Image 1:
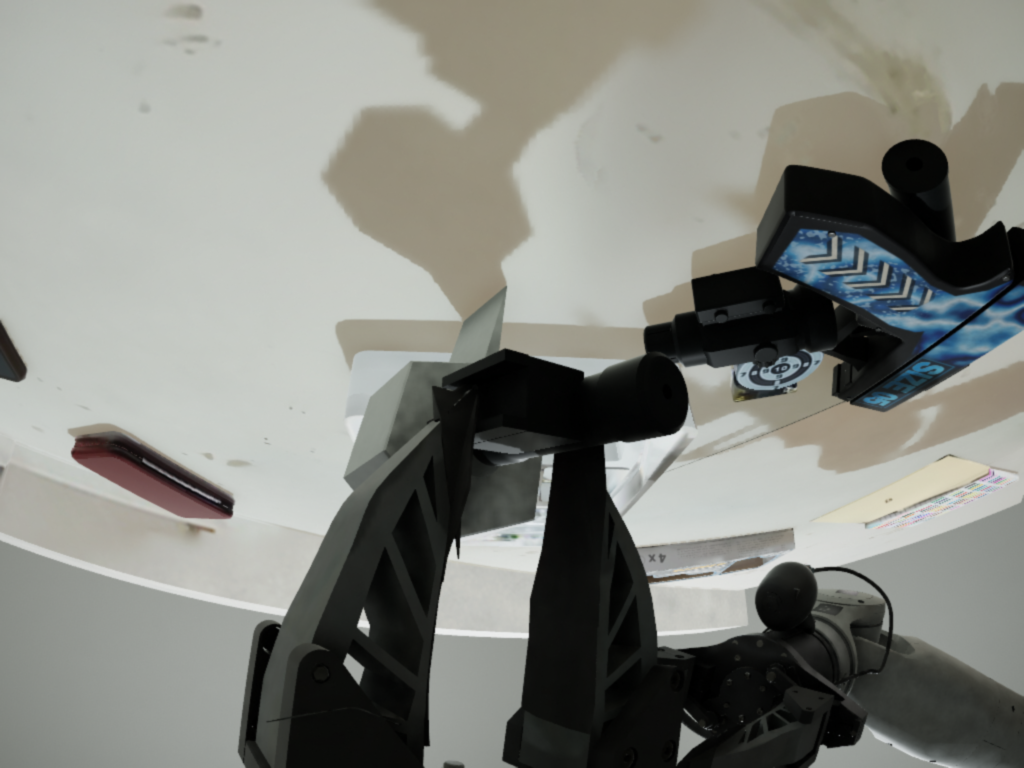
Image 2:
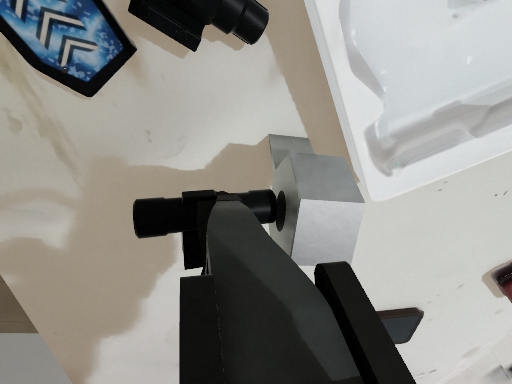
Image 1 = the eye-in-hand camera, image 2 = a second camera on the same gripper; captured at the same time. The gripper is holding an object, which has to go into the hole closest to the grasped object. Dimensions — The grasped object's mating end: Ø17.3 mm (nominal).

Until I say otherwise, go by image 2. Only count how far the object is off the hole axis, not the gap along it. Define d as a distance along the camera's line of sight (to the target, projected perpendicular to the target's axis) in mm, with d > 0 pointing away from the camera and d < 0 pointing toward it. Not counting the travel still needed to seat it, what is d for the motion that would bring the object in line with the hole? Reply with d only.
0.9

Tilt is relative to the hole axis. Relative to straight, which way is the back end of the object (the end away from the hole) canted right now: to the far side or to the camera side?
Camera side

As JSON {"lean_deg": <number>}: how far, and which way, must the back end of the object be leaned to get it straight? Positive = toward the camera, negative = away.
{"lean_deg": -8.3}

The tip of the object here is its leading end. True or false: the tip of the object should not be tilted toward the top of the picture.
True

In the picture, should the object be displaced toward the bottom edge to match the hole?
Yes
